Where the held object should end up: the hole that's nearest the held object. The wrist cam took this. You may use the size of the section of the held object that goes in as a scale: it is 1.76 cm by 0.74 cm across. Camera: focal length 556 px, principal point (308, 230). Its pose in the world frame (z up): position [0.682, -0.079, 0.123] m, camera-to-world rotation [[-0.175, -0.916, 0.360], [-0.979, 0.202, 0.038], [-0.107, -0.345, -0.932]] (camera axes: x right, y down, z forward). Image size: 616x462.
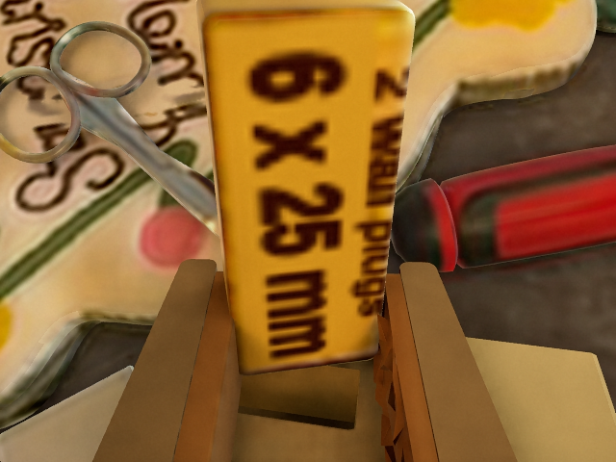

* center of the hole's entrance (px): (281, 388)
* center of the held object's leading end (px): (302, 348)
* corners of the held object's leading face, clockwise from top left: (229, 335), (362, 319), (378, 361), (234, 381)
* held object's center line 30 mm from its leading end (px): (306, 127)
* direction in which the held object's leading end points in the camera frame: [-0.02, 0.81, 0.59]
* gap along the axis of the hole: 3 mm
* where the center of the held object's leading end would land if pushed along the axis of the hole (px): (302, 365)
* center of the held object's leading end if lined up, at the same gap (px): (281, 370)

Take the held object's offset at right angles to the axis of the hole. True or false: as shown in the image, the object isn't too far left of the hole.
True

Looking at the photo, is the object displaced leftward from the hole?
No

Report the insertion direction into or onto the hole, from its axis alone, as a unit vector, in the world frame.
[-0.52, 0.20, -0.83]

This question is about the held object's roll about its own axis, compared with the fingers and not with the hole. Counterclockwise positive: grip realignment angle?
-11°

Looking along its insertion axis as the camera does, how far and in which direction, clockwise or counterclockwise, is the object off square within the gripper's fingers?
It's 11° counterclockwise off square in the fingers.

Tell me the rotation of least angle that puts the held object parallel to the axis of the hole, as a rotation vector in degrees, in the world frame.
[0, 0, 0]

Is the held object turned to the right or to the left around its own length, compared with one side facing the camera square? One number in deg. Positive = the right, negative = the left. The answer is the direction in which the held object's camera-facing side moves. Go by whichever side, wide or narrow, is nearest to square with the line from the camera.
11

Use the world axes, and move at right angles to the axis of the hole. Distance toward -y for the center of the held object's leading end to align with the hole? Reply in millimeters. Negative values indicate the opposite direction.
-3

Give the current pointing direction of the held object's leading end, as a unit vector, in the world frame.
[-0.53, 0.20, -0.83]

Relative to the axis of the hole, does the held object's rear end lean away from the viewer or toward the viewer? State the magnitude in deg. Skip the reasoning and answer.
0°

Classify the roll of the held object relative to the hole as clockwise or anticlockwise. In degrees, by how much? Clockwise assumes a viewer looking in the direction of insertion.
anticlockwise, 20°

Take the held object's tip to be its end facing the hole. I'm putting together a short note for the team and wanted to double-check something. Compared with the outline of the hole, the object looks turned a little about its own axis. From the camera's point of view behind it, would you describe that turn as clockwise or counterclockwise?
Counterclockwise

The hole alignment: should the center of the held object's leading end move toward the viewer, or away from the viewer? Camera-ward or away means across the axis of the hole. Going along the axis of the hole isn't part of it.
toward

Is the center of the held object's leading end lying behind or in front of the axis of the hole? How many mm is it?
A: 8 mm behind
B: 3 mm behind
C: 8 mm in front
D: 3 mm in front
B
